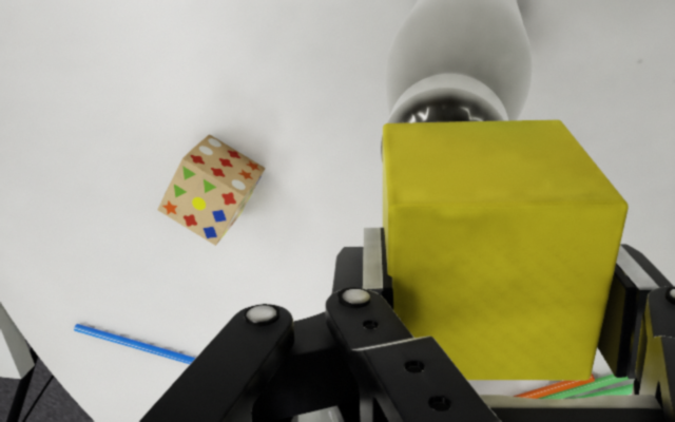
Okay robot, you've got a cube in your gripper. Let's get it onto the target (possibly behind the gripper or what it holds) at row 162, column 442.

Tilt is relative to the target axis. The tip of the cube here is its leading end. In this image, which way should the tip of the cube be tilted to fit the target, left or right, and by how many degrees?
Right, 10 degrees
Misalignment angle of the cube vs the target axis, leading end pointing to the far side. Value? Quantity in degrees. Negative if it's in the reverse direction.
-1
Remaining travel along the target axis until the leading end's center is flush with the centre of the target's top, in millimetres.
17.1 mm
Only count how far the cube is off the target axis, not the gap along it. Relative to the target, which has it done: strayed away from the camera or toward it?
away
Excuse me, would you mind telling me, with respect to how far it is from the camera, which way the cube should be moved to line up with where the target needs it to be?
Nearer the camera
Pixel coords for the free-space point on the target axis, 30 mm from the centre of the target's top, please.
(436, 202)
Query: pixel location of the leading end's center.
(465, 198)
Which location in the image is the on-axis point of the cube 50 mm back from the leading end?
(497, 300)
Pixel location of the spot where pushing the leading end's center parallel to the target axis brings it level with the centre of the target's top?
(467, 175)
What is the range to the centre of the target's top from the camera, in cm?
19.9 cm
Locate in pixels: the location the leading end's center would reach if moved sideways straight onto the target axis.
(439, 183)
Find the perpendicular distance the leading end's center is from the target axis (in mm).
9.0 mm
